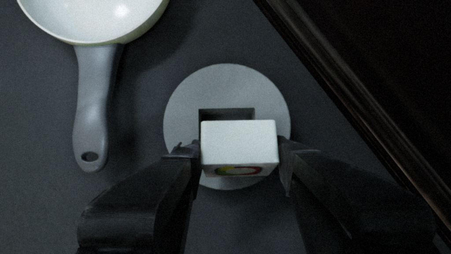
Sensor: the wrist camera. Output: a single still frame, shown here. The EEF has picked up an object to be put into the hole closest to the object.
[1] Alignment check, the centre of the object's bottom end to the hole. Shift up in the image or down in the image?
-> Up
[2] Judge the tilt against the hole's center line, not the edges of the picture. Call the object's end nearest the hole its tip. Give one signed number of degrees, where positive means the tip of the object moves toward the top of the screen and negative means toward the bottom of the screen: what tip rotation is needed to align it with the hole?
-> 12
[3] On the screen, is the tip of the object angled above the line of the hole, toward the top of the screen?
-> No
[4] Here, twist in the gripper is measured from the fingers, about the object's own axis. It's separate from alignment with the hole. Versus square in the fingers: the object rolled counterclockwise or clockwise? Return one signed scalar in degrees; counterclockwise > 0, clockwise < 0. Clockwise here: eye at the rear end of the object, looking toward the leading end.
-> 1
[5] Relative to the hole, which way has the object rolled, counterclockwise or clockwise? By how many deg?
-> 0°
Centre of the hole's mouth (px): (227,124)
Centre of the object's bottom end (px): (236,159)
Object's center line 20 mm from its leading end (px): (238,150)
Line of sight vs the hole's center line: 8°
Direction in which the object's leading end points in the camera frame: [-0.01, 0.34, 0.94]
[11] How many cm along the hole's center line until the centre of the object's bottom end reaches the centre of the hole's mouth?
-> Can't tell exactly from nearly end-on: roughly 0.90 to 2.90 cm. A look from the side would help.
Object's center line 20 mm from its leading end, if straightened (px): (238,158)
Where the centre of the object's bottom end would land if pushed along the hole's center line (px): (235,160)
